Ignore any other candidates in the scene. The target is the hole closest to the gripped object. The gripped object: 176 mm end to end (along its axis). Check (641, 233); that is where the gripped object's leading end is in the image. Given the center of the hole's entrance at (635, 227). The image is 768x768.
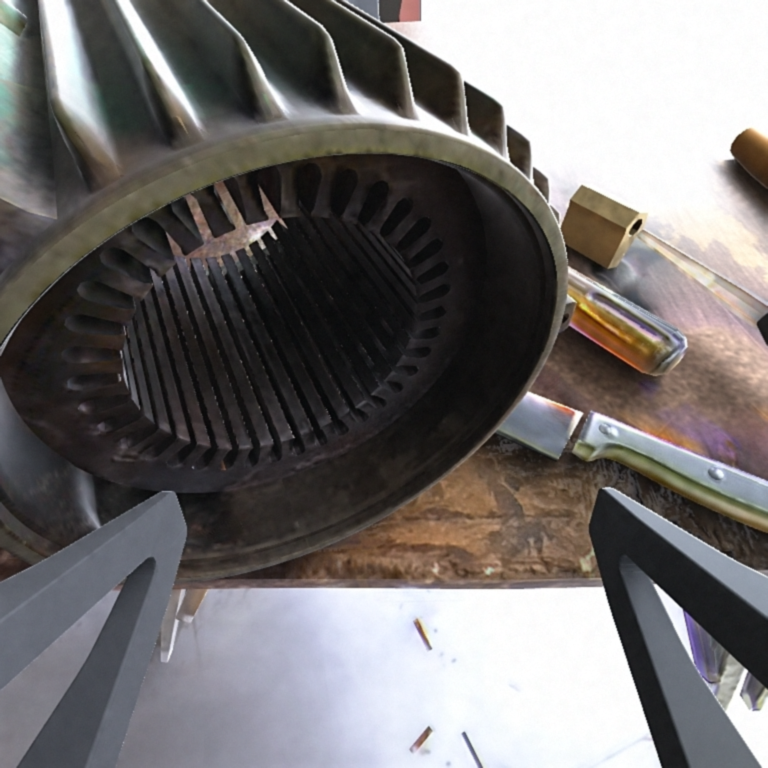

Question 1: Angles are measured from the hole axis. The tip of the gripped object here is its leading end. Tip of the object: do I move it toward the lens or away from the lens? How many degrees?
Toward the lens, 8°

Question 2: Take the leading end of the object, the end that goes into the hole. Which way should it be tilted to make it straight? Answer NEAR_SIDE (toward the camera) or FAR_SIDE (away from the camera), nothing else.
NEAR_SIDE

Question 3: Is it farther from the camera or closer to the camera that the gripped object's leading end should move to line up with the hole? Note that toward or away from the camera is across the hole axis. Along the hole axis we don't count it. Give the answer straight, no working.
closer

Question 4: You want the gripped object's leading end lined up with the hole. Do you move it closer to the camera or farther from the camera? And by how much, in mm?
closer, 4.4 mm

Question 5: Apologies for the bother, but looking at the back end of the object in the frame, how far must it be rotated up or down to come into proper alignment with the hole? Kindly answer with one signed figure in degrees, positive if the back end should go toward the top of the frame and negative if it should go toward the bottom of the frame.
+6°

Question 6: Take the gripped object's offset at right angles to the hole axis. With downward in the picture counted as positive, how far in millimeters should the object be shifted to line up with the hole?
-1.3 mm

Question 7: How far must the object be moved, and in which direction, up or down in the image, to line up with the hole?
1.3 mm up

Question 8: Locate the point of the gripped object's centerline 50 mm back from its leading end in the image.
(707, 278)

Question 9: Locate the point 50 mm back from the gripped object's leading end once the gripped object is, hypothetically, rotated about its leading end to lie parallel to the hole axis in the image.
(717, 272)

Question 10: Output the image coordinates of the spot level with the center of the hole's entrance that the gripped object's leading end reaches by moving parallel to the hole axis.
(636, 230)

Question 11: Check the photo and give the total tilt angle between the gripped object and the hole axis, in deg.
10 degrees
